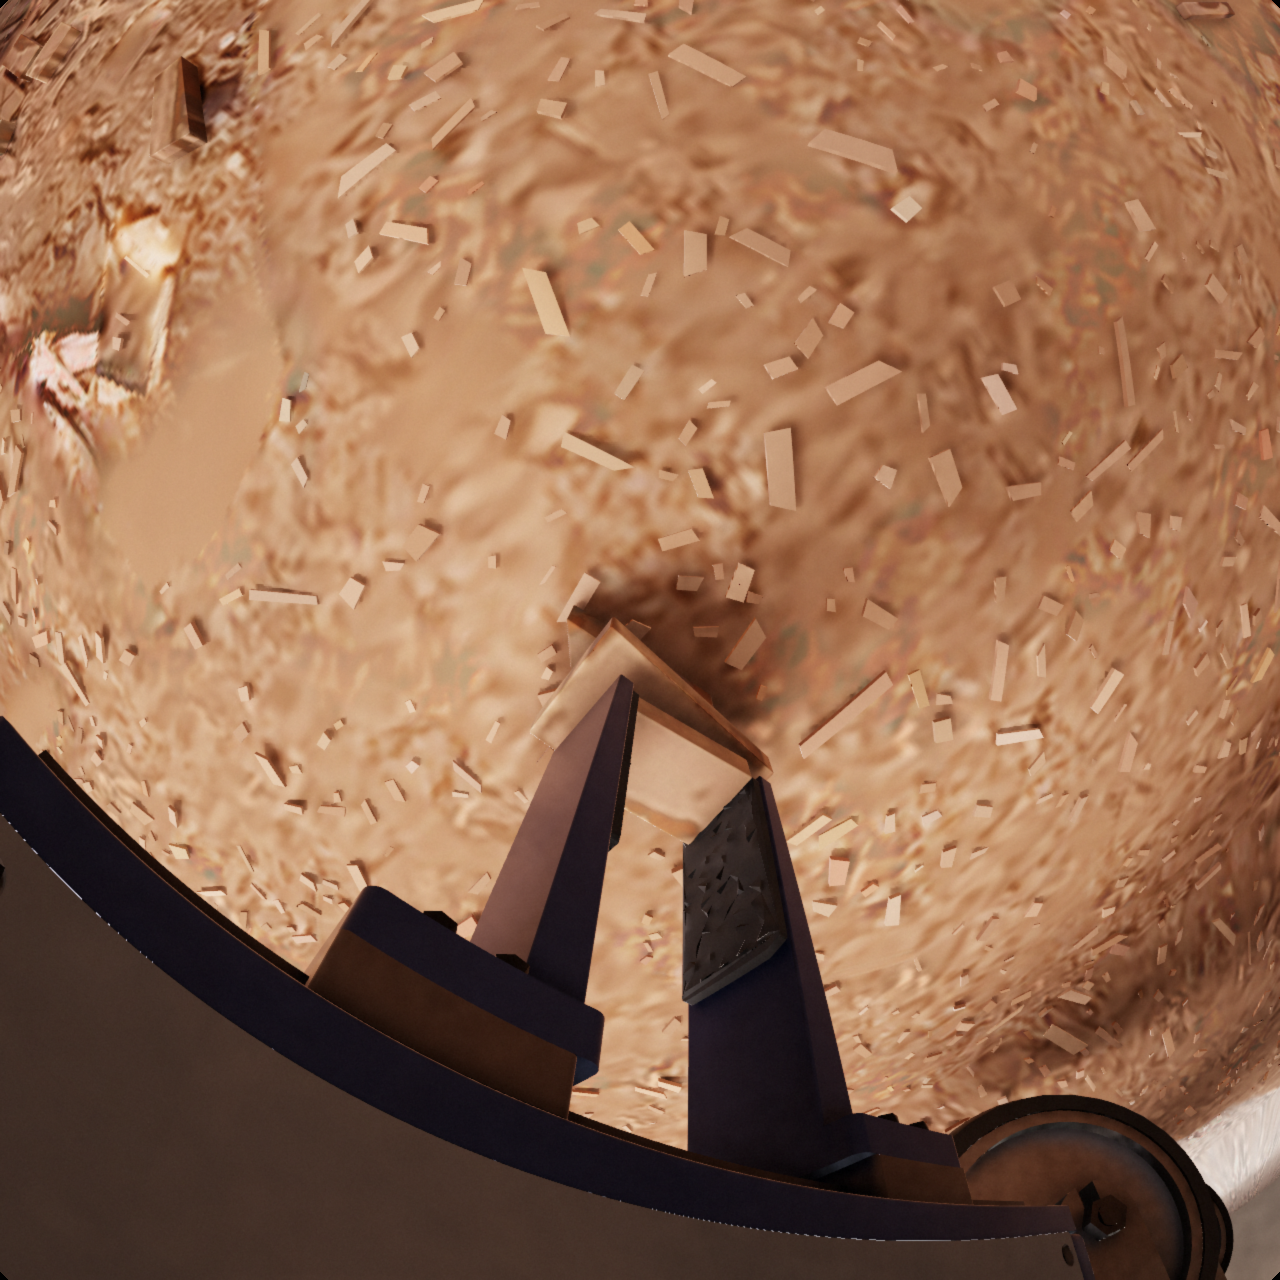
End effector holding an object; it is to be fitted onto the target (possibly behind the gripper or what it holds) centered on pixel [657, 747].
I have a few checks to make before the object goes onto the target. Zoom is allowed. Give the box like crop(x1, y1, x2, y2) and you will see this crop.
crop(480, 490, 940, 950)
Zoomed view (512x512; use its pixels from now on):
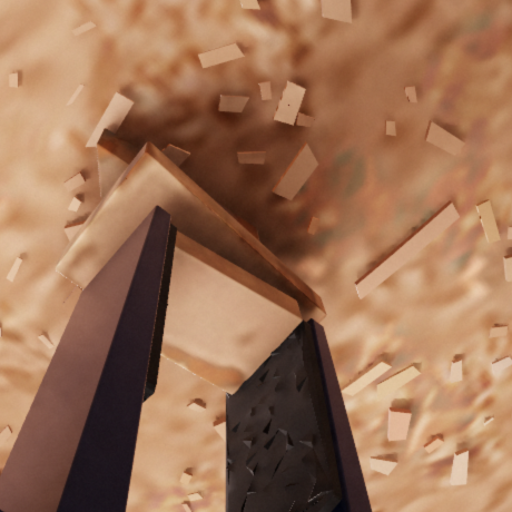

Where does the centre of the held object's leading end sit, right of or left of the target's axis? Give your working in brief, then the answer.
Leading end at (203, 303), target at (197, 286)
Gap along the axis ≈ 2.9 mm
Pushed straight on, it lands at (203, 296)
Its miss has a component of 5.2 px right
Scale that way ≈ 4.61 px/mm
Offset = 5.2 / 4.61 = 1.1 mm
Answer: Right

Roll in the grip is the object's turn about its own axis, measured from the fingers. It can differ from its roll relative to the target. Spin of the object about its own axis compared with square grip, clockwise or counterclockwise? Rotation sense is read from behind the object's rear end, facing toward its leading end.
Counterclockwise

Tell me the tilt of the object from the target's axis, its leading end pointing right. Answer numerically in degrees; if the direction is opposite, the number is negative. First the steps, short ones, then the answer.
Leading end at (203, 303)
10 mm back along its center line: (204, 327)
If it were straight, that would be at (204, 327)
The difference has a component of 0.3 px right
At about 4.97 px/mm, that's 0.3 / 4.97 = 0.1 mm
Its rear end leans asin(0.1 / 10) = 1° that way, so its leading end points left
Answer: -1

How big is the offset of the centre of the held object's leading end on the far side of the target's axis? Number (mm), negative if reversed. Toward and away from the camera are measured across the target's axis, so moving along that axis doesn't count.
2.6

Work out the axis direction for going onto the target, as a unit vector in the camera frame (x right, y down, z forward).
[0.02, -0.30, 0.95]

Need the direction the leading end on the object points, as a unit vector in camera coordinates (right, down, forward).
[0.01, -0.30, 0.95]
